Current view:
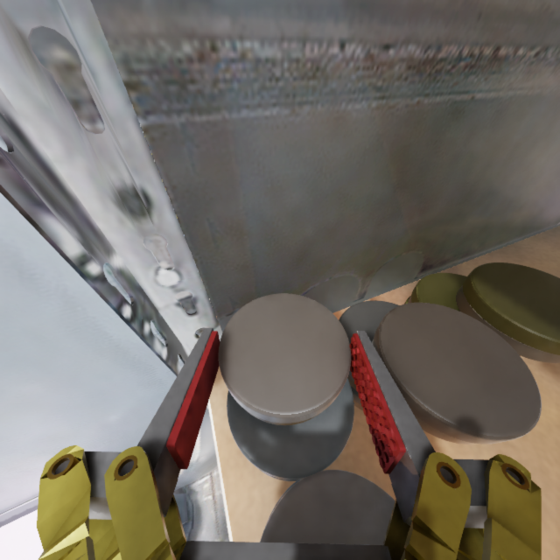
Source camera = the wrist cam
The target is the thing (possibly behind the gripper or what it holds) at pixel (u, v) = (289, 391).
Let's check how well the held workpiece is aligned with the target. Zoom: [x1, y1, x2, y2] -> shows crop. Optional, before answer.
[130, 220, 460, 550]
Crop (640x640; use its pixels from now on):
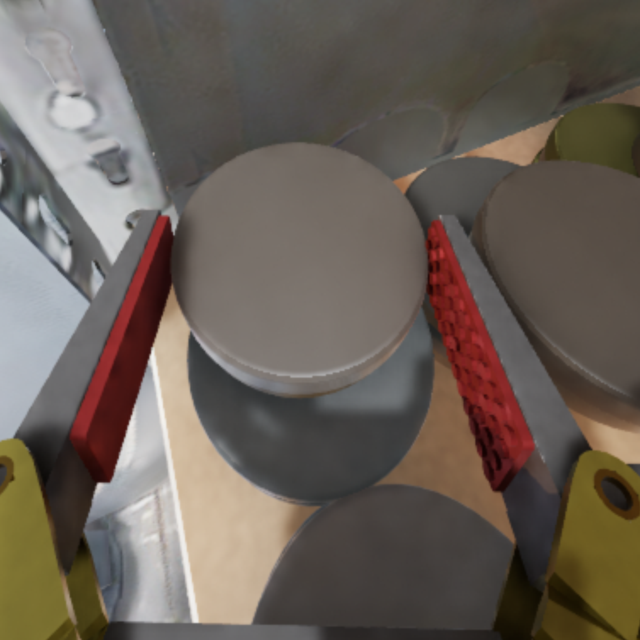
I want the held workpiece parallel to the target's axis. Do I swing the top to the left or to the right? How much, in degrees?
left, 1.0 deg
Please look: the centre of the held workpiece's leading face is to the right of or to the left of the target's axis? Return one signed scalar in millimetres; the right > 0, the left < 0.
-4.3
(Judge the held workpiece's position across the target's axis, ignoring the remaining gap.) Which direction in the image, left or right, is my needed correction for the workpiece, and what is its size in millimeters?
Right, 4.3 mm
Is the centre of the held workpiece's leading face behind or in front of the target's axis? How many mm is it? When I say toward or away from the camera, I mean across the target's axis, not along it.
behind, 19.7 mm
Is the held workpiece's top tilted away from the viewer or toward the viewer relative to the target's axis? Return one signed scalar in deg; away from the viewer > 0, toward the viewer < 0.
0.2
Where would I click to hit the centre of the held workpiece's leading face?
[297, 270]
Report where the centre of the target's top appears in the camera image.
[309, 333]
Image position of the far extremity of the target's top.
[310, 224]
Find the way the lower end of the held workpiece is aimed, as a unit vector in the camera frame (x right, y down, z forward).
[0.00, 0.71, 0.70]
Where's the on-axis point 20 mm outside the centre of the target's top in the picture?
[310, 309]
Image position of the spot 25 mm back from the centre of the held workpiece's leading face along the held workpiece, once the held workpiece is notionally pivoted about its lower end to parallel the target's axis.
[297, 234]
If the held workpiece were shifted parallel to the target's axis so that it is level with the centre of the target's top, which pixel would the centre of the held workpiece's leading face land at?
[297, 272]
